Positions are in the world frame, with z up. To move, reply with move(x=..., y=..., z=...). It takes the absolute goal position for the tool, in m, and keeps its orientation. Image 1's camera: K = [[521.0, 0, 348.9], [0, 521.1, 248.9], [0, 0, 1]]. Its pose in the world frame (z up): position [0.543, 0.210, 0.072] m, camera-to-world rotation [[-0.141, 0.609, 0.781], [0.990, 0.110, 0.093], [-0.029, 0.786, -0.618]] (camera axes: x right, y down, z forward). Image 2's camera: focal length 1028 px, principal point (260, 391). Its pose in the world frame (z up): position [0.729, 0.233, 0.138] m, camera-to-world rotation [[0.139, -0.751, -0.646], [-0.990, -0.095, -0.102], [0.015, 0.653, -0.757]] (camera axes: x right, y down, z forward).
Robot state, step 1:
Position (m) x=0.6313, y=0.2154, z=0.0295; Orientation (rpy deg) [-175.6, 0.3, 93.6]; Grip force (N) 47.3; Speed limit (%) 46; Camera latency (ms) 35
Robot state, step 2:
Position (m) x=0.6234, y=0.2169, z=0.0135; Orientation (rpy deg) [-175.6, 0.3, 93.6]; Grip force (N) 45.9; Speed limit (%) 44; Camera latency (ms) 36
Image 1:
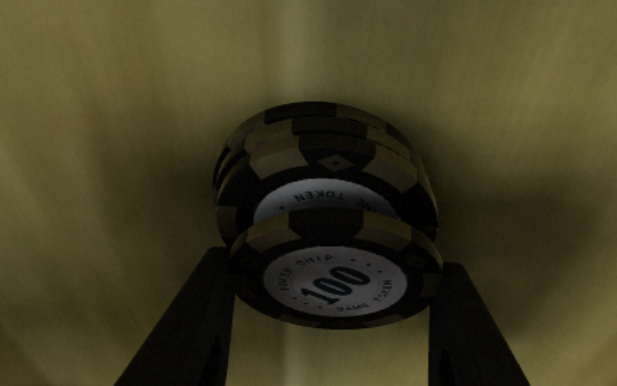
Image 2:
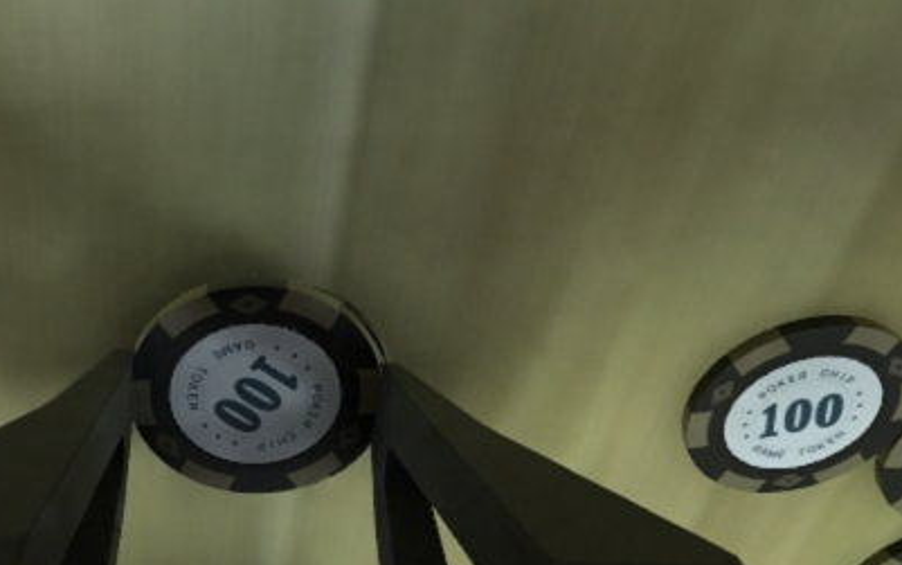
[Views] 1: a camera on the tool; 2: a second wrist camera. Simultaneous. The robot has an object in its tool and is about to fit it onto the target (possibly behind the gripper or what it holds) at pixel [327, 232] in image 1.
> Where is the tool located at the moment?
x=0.6234, y=0.2169, z=0.0135
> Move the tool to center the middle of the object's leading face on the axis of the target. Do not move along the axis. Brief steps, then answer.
Now at x=0.6234, y=0.2169, z=0.0135
Move by x=-0.0077, y=-0.0027, z=0.0000
x: 0.6234 - 0.0077 = 0.6157
y: 0.2169 - 0.0027 = 0.2142
z: 0.0135 + 0.0000 = 0.0135
Answer: move(x=0.6157, y=0.2142, z=0.0135)
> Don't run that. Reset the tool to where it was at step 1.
move(x=0.6313, y=0.2154, z=0.0295)
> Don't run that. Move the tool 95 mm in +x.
move(x=0.7184, y=0.2169, z=0.0135)
